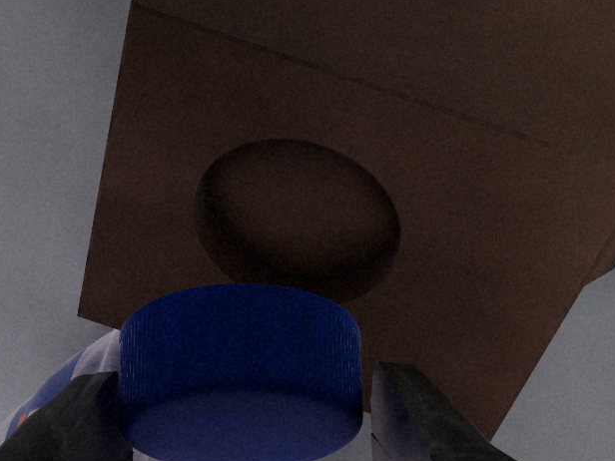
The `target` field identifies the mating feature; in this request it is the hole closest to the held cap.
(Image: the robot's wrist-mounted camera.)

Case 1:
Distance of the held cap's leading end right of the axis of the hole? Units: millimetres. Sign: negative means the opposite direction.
-2

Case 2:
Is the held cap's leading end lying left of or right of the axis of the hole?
Left

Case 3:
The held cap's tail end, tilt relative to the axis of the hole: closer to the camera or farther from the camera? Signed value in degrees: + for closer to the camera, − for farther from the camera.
-17

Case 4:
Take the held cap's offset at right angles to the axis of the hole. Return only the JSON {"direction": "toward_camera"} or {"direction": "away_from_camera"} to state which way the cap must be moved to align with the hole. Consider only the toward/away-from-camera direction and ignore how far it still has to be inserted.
{"direction": "away_from_camera"}

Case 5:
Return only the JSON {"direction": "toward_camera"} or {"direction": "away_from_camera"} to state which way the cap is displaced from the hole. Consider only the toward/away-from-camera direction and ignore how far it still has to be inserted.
{"direction": "toward_camera"}

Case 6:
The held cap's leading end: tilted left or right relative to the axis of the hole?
Left

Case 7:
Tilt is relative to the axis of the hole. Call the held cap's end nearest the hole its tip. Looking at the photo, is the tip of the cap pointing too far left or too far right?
It's pointing too far left.
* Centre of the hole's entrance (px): (295, 227)
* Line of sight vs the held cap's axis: 65 degrees
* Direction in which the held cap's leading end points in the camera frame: [-0.03, -0.87, 0.49]
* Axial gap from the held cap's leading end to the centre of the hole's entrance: 34 mm
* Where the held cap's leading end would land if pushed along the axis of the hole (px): (294, 183)
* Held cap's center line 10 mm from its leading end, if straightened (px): (220, 395)
